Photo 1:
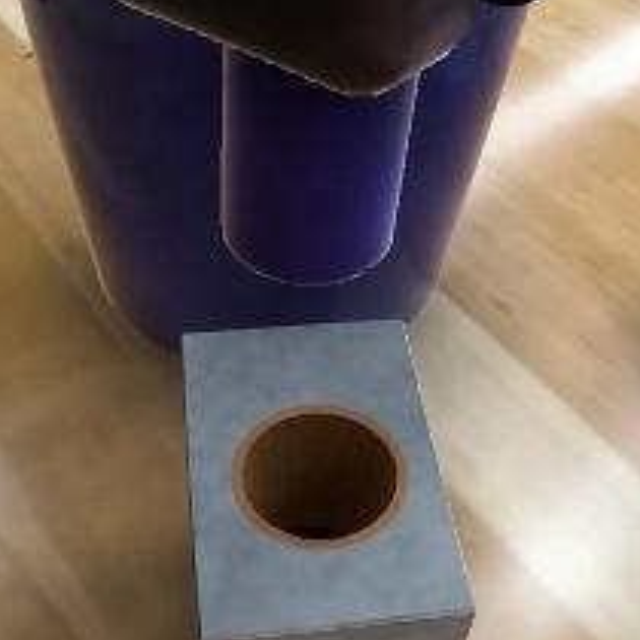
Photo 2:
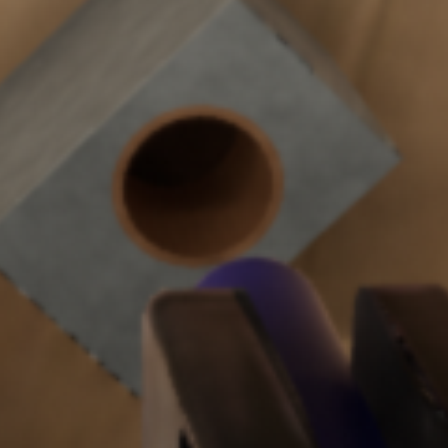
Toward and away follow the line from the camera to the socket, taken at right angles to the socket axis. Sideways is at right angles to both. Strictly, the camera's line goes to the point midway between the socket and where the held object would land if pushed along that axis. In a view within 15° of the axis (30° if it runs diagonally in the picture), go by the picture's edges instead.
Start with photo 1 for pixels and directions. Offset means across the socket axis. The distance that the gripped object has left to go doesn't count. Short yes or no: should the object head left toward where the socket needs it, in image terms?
No

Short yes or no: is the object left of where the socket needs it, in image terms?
Yes

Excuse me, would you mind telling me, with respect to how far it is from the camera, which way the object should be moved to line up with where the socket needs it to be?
Nearer the camera
